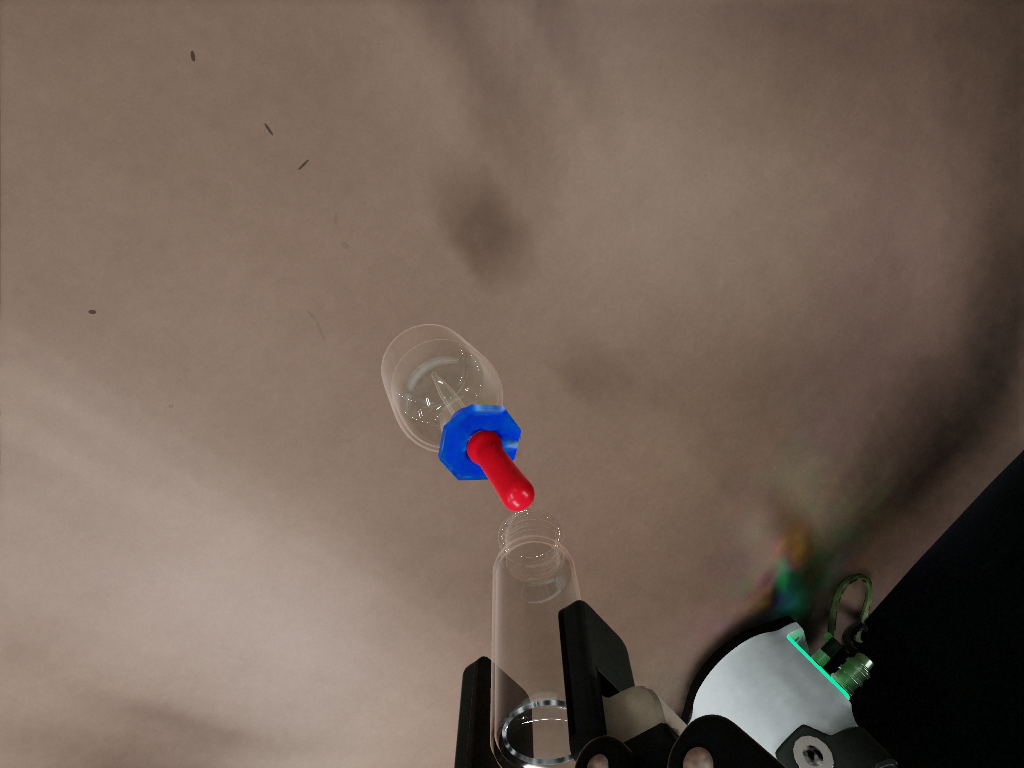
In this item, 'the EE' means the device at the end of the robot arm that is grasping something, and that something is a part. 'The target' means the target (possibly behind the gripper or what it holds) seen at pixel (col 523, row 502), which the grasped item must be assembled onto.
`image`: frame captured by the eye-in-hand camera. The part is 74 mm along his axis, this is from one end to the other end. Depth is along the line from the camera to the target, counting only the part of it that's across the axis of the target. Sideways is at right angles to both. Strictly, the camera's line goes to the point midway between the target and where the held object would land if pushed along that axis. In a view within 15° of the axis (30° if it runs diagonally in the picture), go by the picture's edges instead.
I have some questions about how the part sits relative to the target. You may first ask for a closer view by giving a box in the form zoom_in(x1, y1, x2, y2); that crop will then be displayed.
zoom_in(480, 460, 640, 620)
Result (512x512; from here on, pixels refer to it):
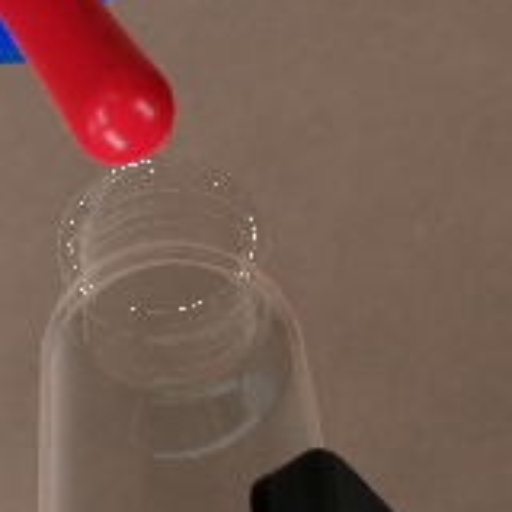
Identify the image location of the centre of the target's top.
(139,136)
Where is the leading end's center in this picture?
(161,238)
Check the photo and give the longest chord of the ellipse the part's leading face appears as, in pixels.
207 px
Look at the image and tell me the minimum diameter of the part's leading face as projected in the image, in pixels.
169 px
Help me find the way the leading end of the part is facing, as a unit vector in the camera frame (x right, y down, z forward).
[-0.02, -0.37, 0.93]
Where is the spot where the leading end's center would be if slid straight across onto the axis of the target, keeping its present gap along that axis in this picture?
(166,174)
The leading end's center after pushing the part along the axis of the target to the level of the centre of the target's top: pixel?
(135,199)
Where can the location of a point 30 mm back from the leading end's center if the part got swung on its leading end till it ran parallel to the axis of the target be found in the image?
(290,432)
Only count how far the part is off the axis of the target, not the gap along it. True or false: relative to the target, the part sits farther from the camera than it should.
True
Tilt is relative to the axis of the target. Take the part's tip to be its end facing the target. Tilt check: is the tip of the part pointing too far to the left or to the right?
right
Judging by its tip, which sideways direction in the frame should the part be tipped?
Left
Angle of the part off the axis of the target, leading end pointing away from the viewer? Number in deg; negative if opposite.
12
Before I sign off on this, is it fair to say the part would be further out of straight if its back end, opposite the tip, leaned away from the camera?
No
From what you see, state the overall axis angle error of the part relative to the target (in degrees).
21°
